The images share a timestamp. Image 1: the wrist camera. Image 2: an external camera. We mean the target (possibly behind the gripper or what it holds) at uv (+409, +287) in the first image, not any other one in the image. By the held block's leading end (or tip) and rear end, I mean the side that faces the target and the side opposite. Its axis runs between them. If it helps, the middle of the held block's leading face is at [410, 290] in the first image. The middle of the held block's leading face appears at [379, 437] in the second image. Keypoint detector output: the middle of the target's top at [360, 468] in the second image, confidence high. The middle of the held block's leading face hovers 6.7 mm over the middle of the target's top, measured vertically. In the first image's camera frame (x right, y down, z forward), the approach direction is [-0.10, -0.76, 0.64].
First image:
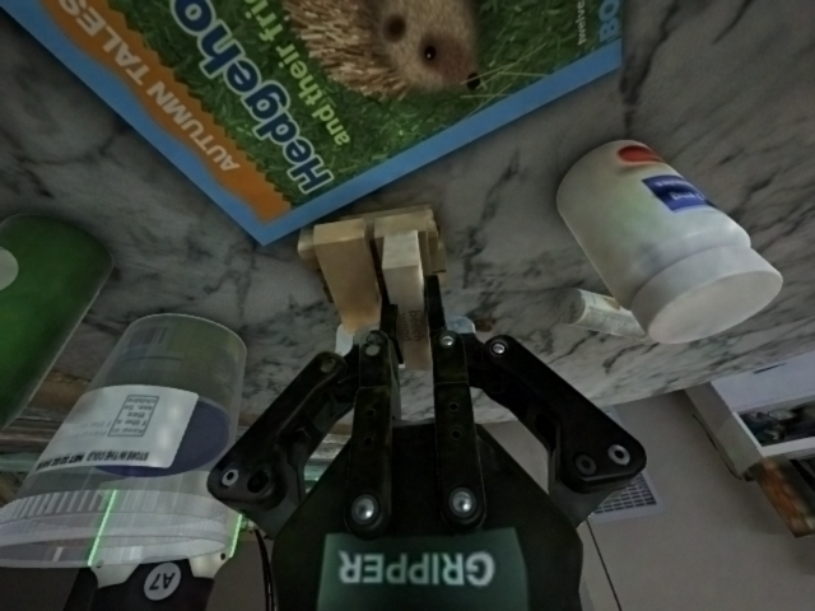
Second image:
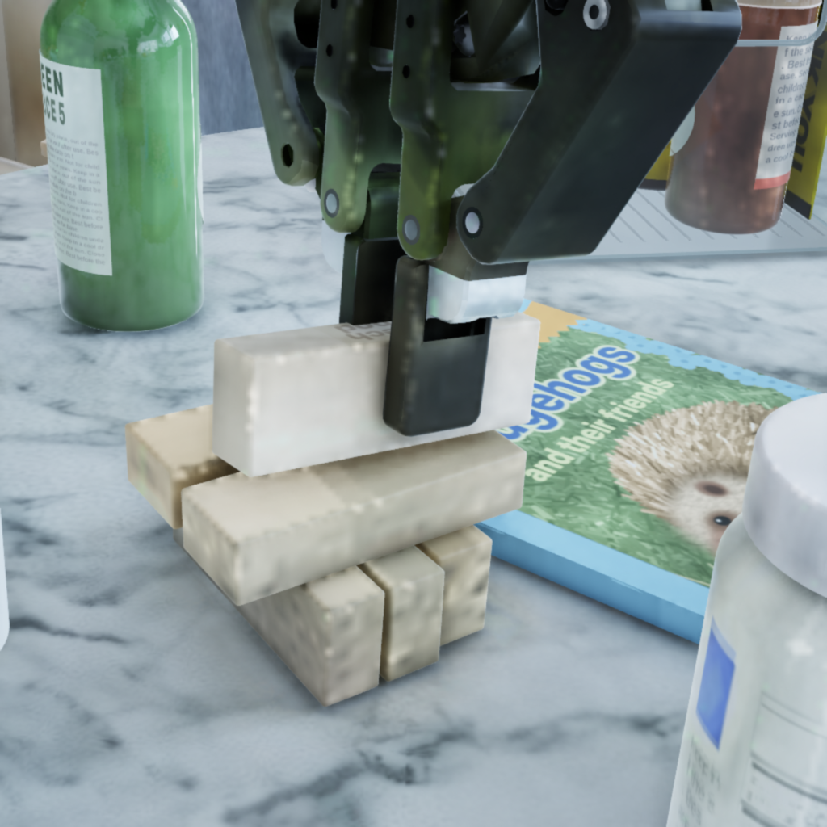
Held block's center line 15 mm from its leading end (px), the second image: [384, 372]
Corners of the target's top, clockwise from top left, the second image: [176, 487], [462, 405], [531, 450], [235, 545]
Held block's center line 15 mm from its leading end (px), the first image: [410, 311]
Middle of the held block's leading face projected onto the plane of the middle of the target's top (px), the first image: [409, 281]
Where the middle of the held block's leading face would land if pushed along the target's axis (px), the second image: [378, 464]
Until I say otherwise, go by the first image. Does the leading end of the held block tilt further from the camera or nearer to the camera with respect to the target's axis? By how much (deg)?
Further, 5.8 degrees
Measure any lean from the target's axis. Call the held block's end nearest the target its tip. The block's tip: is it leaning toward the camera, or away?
away
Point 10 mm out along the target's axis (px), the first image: [411, 301]
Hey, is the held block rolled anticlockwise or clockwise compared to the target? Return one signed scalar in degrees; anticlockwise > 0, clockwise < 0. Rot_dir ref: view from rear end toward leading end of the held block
0.6
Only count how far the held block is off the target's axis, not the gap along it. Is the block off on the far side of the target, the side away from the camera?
No
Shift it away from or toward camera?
Away
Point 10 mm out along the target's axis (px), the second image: [361, 428]
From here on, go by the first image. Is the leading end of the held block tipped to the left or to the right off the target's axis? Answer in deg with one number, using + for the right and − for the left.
5.4
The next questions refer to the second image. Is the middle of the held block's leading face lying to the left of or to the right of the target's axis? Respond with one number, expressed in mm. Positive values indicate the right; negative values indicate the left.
4
